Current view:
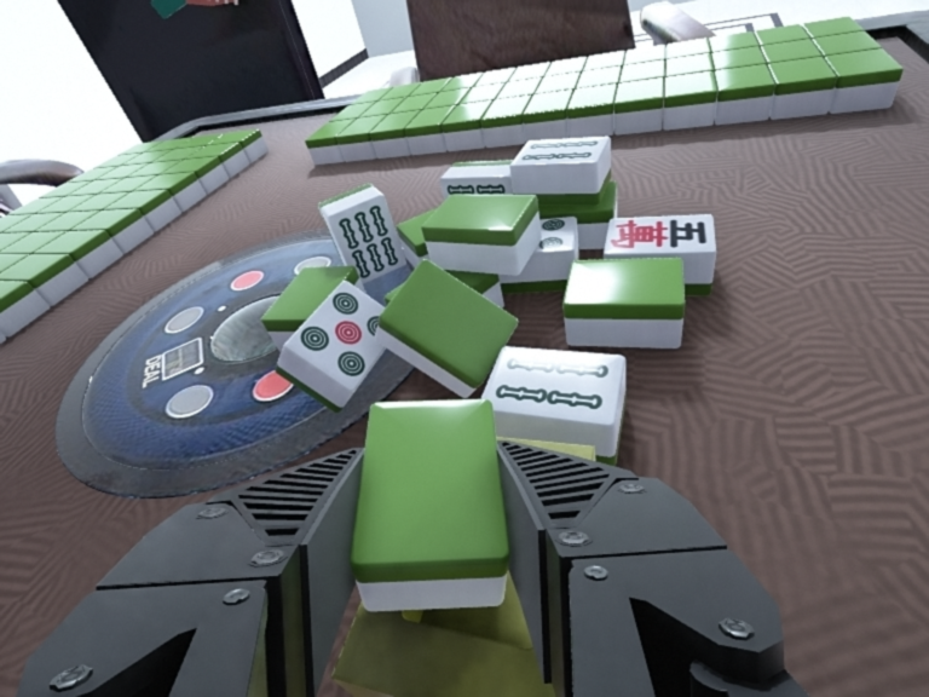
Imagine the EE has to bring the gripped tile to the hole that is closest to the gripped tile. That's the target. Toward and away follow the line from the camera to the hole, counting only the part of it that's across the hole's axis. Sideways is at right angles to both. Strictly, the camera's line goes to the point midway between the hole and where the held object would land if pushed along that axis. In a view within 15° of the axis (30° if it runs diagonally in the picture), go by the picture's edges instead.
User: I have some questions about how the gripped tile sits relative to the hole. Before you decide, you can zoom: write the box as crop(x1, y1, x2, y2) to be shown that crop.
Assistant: crop(260, 300, 640, 680)
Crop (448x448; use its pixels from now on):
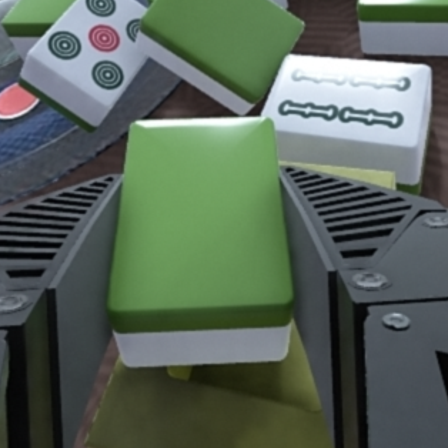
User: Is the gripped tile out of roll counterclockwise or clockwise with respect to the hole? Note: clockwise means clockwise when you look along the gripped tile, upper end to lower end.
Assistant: Counterclockwise
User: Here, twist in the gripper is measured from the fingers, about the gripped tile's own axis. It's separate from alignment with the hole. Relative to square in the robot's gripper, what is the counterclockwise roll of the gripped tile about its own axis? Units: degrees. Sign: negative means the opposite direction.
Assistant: -1
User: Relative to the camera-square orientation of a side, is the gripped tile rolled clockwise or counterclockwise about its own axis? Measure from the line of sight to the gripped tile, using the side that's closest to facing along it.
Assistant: Clockwise
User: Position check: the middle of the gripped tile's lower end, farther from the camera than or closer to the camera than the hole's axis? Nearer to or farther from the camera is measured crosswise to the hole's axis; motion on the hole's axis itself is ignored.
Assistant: Farther
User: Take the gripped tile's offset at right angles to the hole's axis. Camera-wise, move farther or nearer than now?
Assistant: Nearer
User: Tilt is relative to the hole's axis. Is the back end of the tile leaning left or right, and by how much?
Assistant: Right, 11°
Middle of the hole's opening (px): (268, 283)
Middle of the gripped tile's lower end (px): (205, 260)
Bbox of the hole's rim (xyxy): [164, 189, 357, 413]
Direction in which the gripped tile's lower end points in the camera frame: [0.00, 0.76, 0.65]
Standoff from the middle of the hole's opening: 7.0 mm
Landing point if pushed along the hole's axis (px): (212, 274)
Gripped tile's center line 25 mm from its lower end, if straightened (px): (177, 201)
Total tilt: 12°
